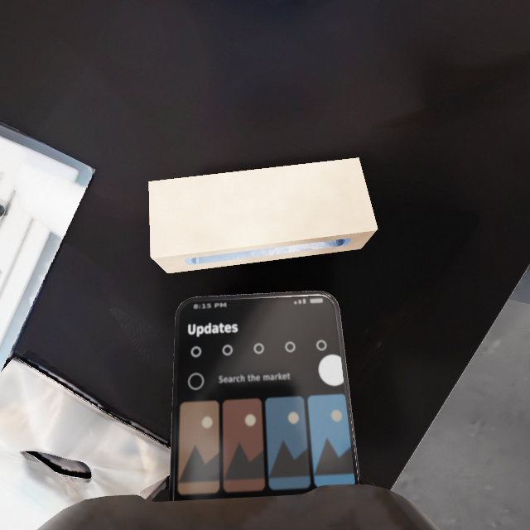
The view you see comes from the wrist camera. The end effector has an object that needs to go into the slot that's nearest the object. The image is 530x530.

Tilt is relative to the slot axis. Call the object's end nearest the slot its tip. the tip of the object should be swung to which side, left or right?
left
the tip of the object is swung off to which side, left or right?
right
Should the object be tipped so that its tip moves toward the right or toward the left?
Its tip should move toward the left.
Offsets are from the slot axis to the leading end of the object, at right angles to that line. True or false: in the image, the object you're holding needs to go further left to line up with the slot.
False
